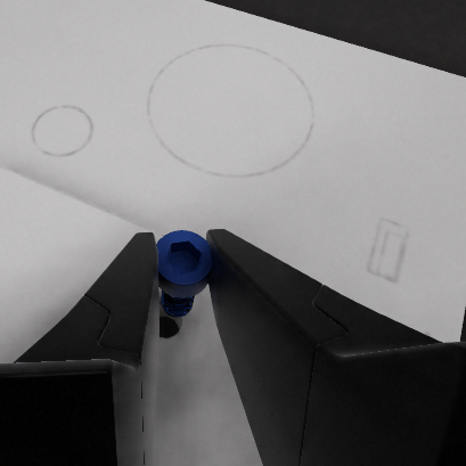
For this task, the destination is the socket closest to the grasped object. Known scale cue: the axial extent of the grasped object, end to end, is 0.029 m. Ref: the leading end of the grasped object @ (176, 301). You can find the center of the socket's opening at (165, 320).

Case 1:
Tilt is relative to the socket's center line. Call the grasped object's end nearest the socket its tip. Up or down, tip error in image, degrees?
Down 4°
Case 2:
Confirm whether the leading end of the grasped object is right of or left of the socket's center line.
right
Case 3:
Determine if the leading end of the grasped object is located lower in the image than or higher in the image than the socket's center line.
higher
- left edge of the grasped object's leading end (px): (160, 301)
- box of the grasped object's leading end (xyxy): [160, 286, 192, 317]
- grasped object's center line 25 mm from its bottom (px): (182, 262)
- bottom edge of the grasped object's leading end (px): (177, 317)
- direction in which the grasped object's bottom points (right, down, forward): [0.03, 0.55, 0.84]
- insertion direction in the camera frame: [0.04, 0.48, 0.88]
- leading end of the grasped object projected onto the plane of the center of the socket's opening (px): (175, 307)
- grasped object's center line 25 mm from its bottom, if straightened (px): (181, 271)
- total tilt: 4°
